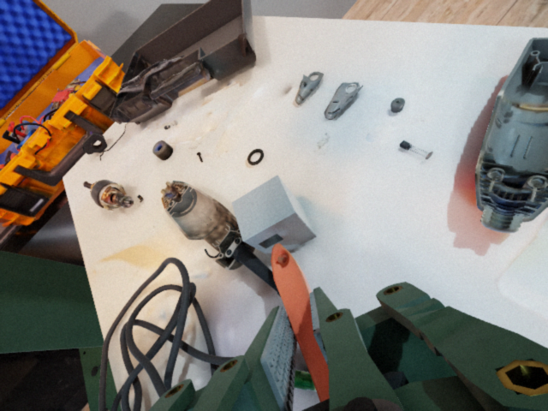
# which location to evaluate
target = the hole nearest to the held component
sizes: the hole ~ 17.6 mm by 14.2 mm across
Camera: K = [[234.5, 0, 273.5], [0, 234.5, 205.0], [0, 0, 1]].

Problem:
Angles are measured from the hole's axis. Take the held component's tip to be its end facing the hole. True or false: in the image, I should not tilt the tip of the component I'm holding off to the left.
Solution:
False

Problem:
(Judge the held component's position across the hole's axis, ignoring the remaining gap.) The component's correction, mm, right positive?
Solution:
-4 mm

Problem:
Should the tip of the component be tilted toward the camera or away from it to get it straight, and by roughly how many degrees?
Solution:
Toward the camera, 13.2°
